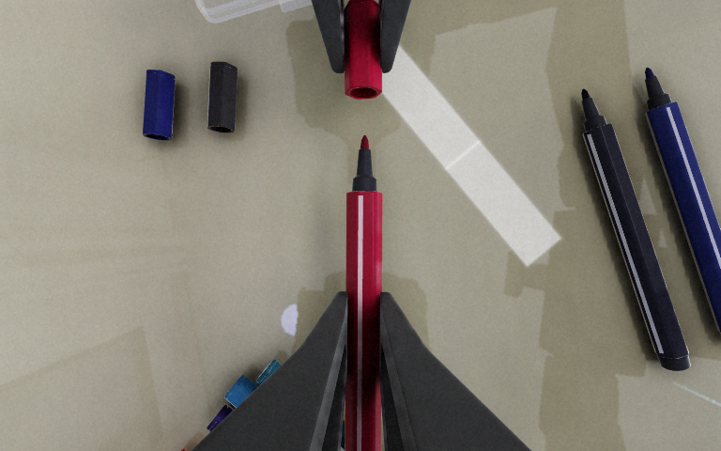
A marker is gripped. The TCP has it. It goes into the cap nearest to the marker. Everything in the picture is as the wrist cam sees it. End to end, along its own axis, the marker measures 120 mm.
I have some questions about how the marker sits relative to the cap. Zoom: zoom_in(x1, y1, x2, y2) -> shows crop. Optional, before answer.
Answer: zoom_in(250, 40, 440, 230)
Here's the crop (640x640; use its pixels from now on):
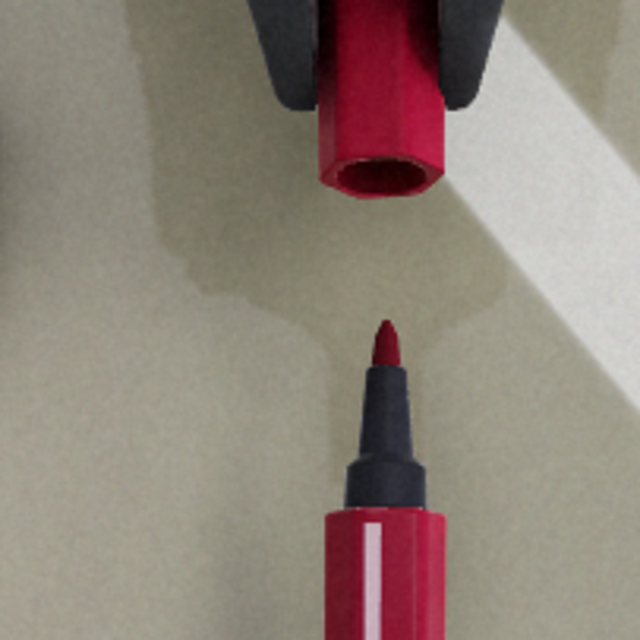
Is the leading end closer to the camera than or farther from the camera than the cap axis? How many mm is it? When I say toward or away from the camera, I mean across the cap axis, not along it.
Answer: 0 mm
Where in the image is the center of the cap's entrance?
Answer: (381, 178)
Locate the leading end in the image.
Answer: (386, 318)
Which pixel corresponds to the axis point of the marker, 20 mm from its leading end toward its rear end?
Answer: (385, 540)
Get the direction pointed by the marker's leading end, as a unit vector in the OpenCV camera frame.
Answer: [0.01, -1.00, 0.01]
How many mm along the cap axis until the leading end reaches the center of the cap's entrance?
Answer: 13 mm
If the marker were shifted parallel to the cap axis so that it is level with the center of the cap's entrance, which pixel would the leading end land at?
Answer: (385, 176)
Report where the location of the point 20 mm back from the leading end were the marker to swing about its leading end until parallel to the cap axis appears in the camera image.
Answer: (389, 540)
